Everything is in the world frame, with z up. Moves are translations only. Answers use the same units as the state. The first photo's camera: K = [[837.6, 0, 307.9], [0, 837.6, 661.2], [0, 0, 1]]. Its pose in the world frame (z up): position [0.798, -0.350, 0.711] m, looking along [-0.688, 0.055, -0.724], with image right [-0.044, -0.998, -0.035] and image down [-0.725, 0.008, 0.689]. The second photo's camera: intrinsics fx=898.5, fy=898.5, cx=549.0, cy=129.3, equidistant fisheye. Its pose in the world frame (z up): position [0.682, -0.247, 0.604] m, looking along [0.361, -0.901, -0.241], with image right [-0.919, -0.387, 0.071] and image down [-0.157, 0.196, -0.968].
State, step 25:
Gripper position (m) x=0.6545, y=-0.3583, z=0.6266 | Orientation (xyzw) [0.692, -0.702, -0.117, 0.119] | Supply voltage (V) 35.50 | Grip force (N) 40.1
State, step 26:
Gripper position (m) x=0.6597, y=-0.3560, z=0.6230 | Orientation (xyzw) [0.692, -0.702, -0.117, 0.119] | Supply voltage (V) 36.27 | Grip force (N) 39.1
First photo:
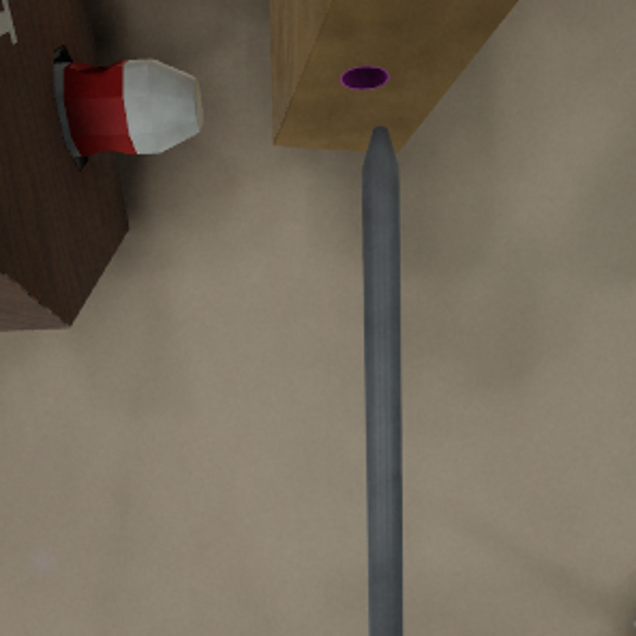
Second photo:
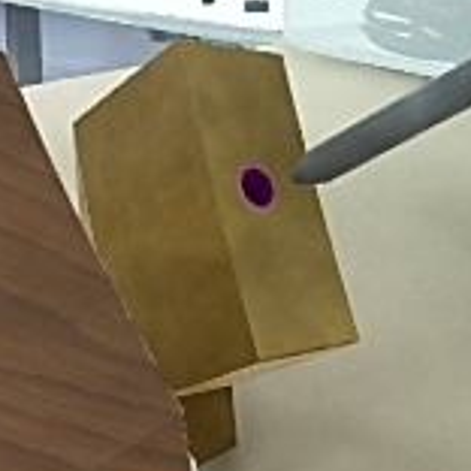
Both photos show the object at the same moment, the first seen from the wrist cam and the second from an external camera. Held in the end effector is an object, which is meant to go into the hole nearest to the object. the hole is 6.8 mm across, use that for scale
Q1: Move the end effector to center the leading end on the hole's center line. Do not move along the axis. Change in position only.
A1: x=0.0008, y=0.0024, z=0.0013
